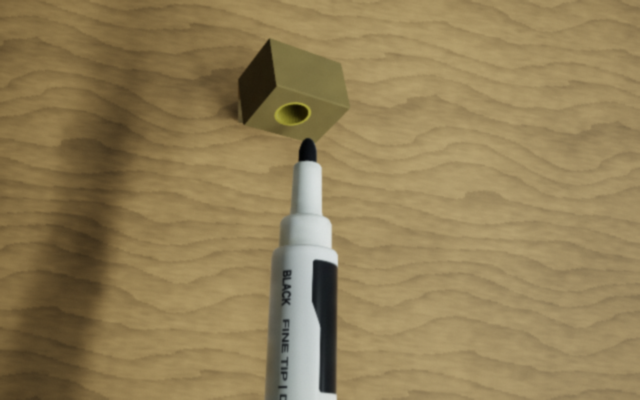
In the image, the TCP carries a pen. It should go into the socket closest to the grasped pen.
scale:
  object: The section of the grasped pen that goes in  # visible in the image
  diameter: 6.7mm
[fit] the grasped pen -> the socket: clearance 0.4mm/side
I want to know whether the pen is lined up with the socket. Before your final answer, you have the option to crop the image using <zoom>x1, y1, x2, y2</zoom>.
<zoom>240, 70, 430, 260</zoom>
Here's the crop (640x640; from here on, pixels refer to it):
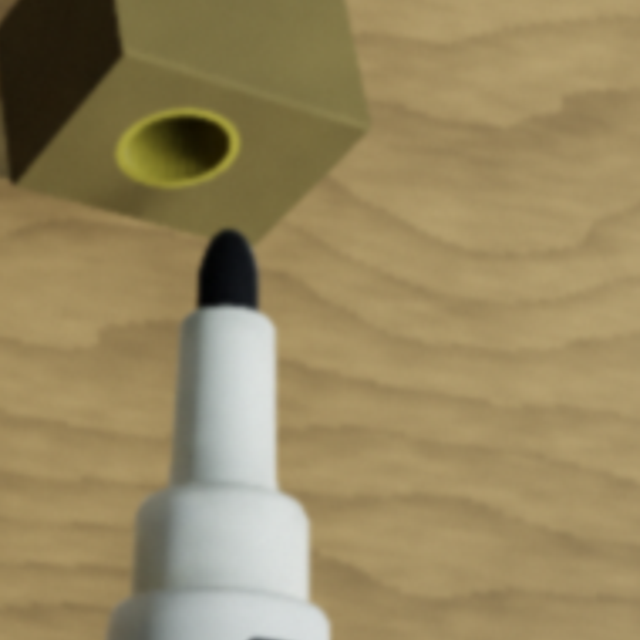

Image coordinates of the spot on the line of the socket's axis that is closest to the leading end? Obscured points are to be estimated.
[190, 231]

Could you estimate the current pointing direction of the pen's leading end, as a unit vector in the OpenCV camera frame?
[0.02, -0.94, 0.34]

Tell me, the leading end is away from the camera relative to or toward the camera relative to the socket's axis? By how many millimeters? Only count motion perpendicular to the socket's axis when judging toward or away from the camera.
Away, 0.7 mm

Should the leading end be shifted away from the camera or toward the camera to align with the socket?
Toward

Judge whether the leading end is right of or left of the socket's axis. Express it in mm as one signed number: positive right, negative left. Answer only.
2.7

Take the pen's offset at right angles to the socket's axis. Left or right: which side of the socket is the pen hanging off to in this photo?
right

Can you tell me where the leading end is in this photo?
[229, 230]

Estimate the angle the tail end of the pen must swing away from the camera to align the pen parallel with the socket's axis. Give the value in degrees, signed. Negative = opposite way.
-10.2

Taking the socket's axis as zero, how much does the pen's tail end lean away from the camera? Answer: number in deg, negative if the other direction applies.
10.2

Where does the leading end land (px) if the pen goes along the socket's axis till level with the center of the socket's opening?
[216, 148]

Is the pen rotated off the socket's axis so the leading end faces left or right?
Right

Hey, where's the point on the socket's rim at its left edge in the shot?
[125, 157]

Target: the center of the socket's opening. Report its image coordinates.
[178, 149]

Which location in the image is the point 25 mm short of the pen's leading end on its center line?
[219, 576]

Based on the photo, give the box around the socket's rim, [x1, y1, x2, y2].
[125, 115, 230, 181]
